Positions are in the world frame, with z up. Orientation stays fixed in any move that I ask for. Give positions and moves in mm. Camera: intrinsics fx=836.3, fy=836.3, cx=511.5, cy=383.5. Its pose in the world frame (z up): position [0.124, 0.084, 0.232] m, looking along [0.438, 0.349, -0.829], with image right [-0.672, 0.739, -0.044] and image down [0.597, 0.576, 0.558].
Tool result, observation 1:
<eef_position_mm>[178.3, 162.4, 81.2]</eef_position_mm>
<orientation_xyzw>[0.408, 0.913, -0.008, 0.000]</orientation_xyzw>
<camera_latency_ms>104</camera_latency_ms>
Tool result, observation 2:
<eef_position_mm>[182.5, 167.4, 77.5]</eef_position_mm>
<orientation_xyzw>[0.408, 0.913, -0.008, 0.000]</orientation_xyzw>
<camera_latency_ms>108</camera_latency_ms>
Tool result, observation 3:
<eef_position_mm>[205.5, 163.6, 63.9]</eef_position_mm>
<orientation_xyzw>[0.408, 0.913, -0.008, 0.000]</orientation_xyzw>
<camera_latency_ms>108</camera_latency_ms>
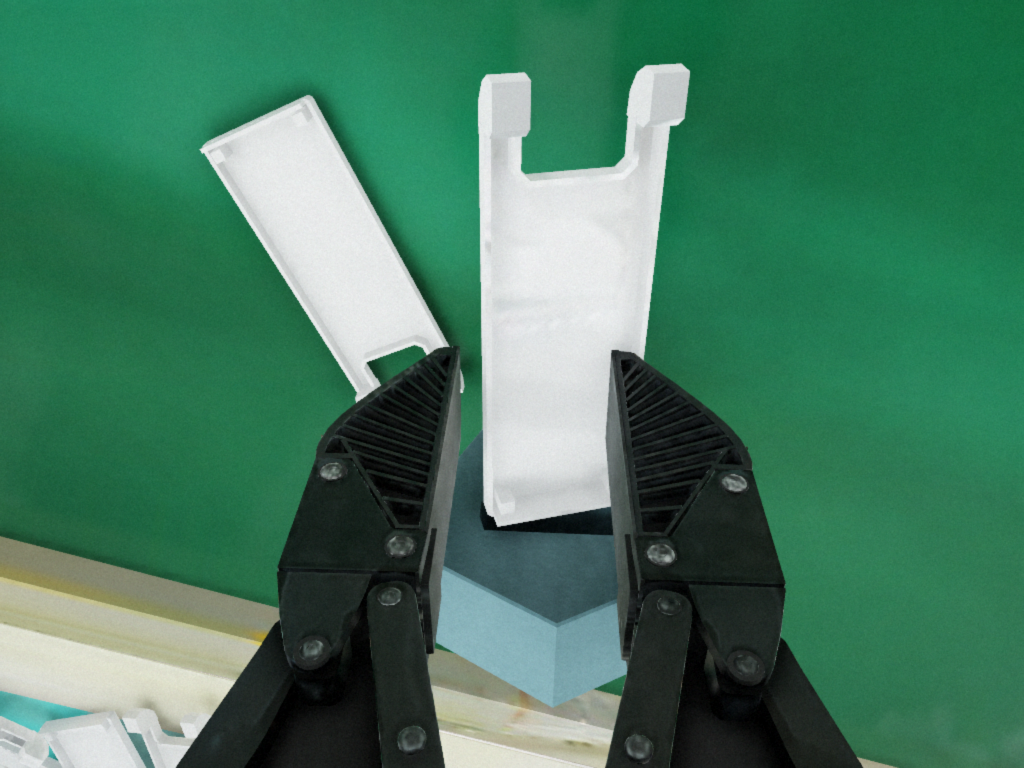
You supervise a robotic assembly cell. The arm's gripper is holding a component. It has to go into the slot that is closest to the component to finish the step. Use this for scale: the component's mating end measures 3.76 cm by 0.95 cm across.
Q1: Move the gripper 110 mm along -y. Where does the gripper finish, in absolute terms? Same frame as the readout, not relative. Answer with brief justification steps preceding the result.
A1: Now at [205.5, 163.6, 63.9]
Move by [0.0, -110.0, 0.0]
x: 205.5 + 0.0 = 205.5
y: 163.6 - 110.0 = 53.6
z: 63.9 + 0.0 = 63.9
Final answer: [205.5, 53.6, 63.9]
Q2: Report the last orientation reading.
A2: [0.408, 0.913, -0.008, 0.000]
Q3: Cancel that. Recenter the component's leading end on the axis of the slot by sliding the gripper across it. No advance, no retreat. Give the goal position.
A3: [205.5, 163.6, 65.6]
